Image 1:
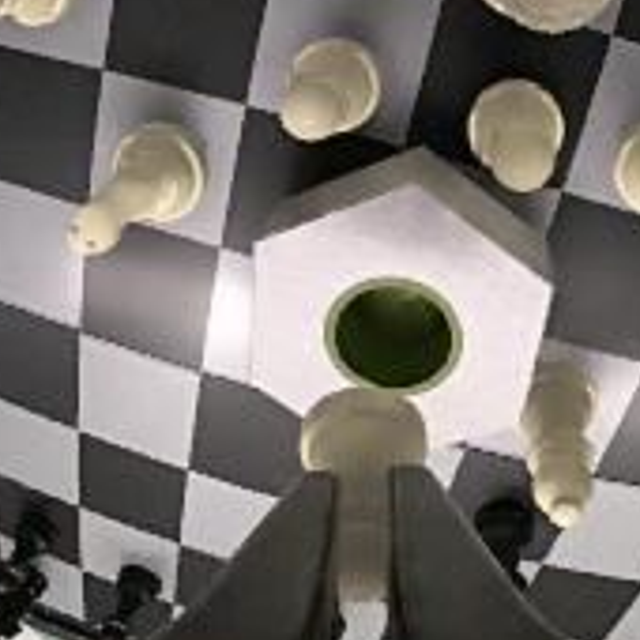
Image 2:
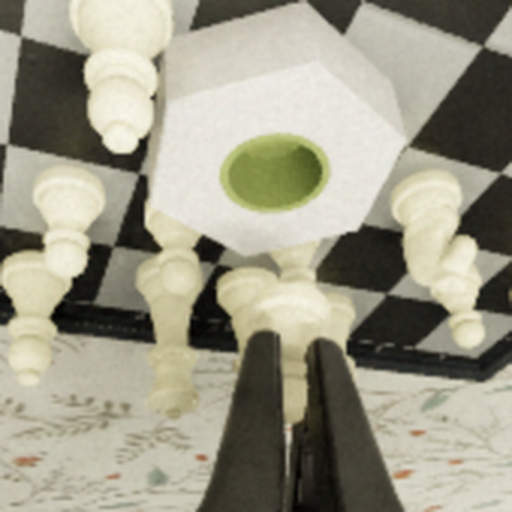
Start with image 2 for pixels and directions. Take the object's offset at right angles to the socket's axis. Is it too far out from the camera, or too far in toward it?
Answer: Too far out from the camera, 4.1 mm.
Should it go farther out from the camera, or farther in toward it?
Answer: Farther in toward the camera, 4.1 mm.
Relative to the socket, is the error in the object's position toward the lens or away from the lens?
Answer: Away from the lens
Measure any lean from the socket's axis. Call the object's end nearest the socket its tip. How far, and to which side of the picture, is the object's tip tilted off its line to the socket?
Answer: 6.0° to the right
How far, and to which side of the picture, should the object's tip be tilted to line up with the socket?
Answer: 6.0° to the left
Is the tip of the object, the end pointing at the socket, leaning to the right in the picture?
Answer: Yes
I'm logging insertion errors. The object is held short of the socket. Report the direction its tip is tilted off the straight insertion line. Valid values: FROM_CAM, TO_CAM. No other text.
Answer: FROM_CAM
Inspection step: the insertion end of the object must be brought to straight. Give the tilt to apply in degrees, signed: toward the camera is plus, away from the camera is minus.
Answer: 8.1°
